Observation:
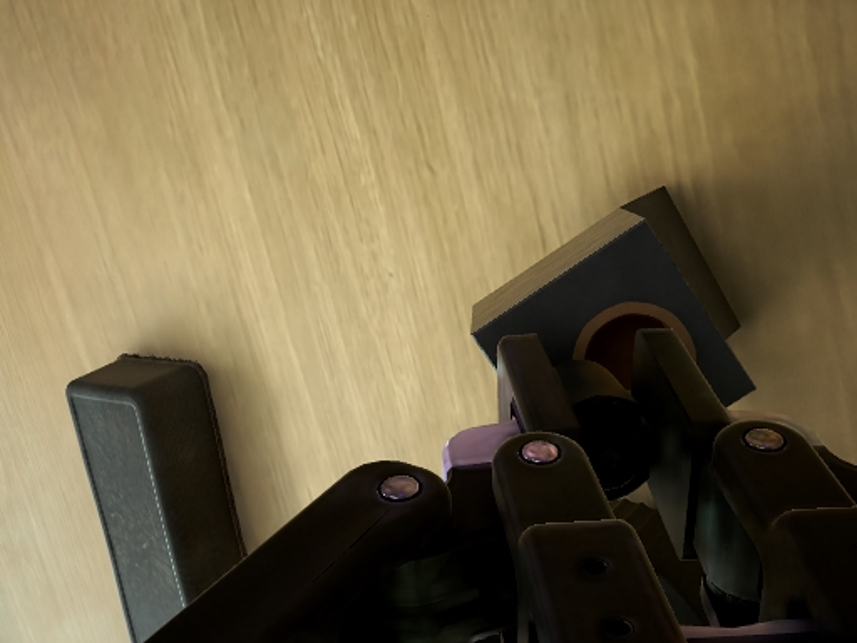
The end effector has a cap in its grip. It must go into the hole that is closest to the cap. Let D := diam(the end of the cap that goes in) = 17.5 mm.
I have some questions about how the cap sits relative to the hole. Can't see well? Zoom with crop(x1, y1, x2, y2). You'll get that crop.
crop(380, 240, 770, 630)
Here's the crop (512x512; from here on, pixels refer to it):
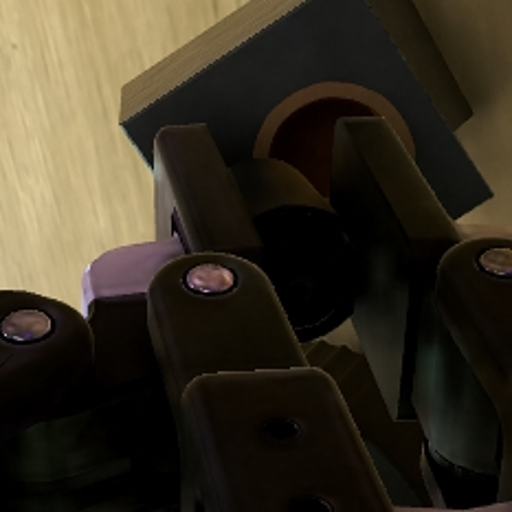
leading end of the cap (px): (258, 210)
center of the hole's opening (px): (333, 161)
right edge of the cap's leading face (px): (314, 208)
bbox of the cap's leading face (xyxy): [202, 156, 314, 262]
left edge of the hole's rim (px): (267, 160)
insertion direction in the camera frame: [0.06, -0.17, 0.98]
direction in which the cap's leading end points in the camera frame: [-0.04, -0.28, 0.96]
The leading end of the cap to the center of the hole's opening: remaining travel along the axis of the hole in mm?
Unclear from nearly end-on: roughly 0 to 11 mm. A look from the side would help.
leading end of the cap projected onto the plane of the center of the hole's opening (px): (256, 204)
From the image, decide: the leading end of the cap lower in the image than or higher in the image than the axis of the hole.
lower
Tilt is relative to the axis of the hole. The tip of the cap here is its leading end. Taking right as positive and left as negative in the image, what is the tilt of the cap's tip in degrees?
-6°
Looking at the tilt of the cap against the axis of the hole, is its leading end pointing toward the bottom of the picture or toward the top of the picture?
up
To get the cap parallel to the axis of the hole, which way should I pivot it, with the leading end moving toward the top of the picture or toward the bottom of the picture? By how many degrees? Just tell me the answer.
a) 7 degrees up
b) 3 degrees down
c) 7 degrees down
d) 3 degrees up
c
